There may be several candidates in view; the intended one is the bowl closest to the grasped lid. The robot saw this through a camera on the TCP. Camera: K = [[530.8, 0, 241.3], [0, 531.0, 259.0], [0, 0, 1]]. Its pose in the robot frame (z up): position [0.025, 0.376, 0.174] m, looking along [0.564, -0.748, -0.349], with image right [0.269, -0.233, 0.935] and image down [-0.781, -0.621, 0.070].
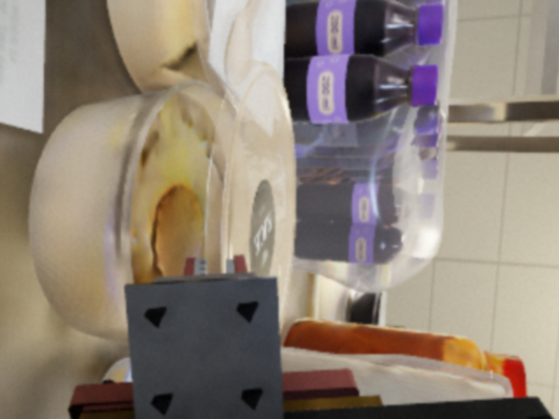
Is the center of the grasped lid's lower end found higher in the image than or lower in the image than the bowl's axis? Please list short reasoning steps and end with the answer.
Leading end at (256, 224), bowl at (204, 225)
Gap along the axis ≈ 32.4 mm
Pushed straight on, it lands at (195, 221)
Its miss has a component of 3.7 px toward the top of the picture
Scale that way ≈ 1.95 px/mm
Offset = 3.7 / 1.95 = 1.9 mm
=> Higher
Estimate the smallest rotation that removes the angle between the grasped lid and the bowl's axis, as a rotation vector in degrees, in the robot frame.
[-4, -4, 0]
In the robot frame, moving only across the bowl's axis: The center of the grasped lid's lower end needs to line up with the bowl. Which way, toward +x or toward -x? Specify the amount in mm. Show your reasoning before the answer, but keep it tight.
Move toward the bottom of the picture ≈ 1.9 mm, along [-0.76, -0.65, 0.00]
Move further from the camera ≈ 10.7 mm, along [0.65, -0.76, 0.00]
x: 1.9 × -0.76 + 10.7 × 0.65 = 5.5 mm
=> 5.5 mm +x
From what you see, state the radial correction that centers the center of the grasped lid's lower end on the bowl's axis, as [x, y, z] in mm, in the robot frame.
[5.5, -9.3, 0.0]
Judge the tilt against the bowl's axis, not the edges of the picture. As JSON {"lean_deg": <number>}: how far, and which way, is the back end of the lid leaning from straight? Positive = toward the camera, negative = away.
{"lean_deg": -5}
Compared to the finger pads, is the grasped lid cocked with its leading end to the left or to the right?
Left
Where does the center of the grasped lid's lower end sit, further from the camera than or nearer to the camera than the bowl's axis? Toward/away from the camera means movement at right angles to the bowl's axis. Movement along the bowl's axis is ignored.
Nearer
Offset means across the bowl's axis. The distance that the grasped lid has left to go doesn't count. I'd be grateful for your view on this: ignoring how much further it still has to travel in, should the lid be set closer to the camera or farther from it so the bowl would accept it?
farther
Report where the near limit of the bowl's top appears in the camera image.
(127, 222)
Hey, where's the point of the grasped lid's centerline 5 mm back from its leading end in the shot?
(266, 225)
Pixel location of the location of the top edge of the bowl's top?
(211, 84)
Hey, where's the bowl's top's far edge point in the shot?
(251, 227)
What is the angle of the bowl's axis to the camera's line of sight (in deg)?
65
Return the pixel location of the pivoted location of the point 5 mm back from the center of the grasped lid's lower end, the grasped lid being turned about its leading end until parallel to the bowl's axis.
(266, 225)
